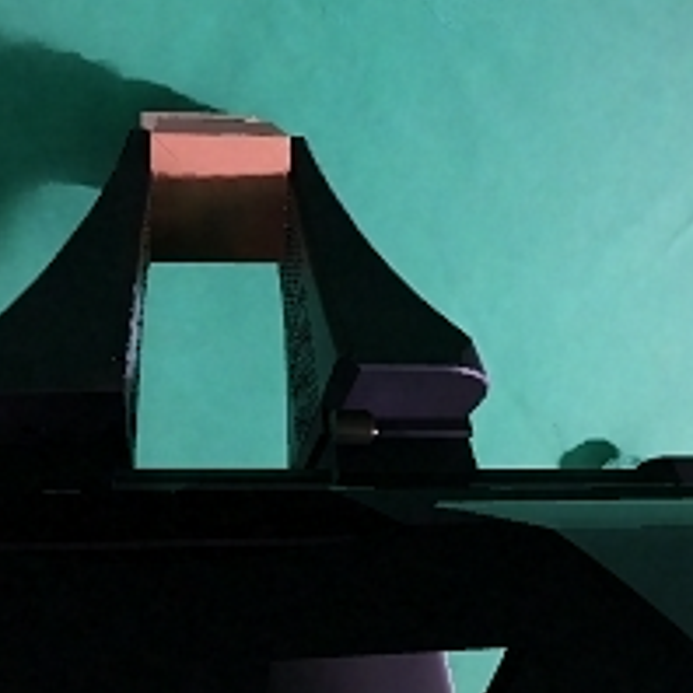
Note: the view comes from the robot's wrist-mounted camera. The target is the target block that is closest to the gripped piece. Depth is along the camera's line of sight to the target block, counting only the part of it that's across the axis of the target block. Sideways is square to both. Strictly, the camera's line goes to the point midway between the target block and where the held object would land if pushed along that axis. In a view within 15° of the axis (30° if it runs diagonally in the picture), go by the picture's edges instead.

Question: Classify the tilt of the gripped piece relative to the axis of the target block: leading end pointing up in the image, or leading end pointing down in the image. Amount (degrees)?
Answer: up, 9°
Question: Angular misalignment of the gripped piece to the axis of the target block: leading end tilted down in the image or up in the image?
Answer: up
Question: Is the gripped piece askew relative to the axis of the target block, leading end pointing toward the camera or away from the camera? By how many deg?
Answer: away, 10°
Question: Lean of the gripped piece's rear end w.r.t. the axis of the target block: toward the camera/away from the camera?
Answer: toward
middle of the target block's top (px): [209, 170]
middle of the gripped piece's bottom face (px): [214, 173]
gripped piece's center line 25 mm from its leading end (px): [218, 195]
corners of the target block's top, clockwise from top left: [156, 116], [263, 119], [259, 220], [153, 224]
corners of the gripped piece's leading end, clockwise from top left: [158, 117], [272, 121], [266, 225], [157, 224]
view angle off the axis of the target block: 17°
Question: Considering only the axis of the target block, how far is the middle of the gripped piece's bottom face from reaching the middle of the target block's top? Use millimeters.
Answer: Hard to tell at this size: roughly 0 to 9 mm. A closer look would help.
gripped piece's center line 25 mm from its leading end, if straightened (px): [242, 189]
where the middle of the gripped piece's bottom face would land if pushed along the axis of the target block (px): [210, 170]
